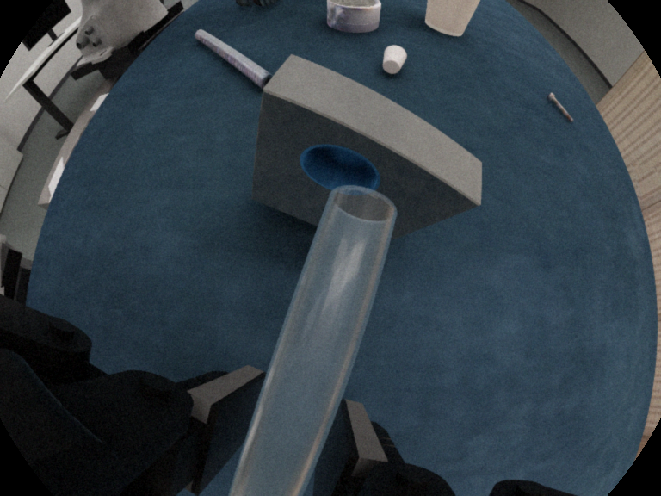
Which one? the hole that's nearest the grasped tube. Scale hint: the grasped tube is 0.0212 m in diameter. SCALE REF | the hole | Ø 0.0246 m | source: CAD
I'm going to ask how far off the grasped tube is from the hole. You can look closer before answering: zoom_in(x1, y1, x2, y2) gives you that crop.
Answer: zoom_in(210, 90, 560, 440)
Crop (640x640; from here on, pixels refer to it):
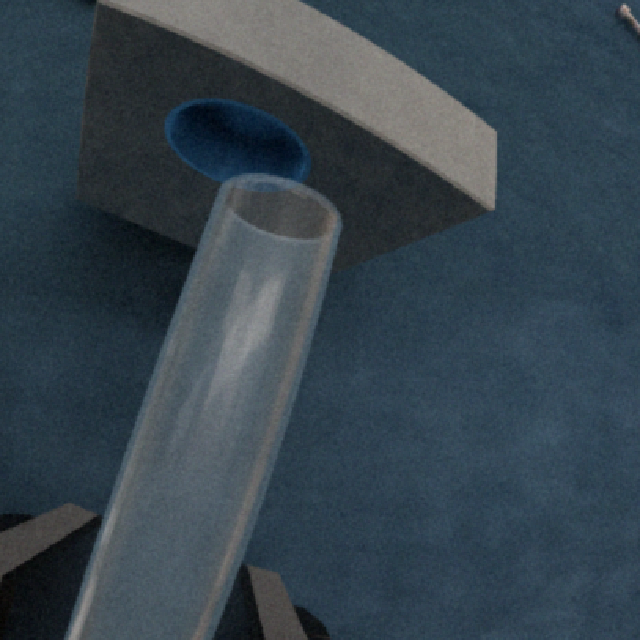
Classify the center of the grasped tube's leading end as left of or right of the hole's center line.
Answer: right
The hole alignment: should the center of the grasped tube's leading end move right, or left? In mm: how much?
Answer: left, 10.2 mm
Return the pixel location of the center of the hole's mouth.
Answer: [236, 150]
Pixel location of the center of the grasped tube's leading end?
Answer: [280, 209]
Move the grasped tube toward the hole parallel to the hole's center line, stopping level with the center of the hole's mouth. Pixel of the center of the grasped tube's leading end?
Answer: [292, 166]
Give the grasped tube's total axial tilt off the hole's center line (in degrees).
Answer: 0 degrees
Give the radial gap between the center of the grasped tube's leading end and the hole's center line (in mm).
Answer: 10.2 mm
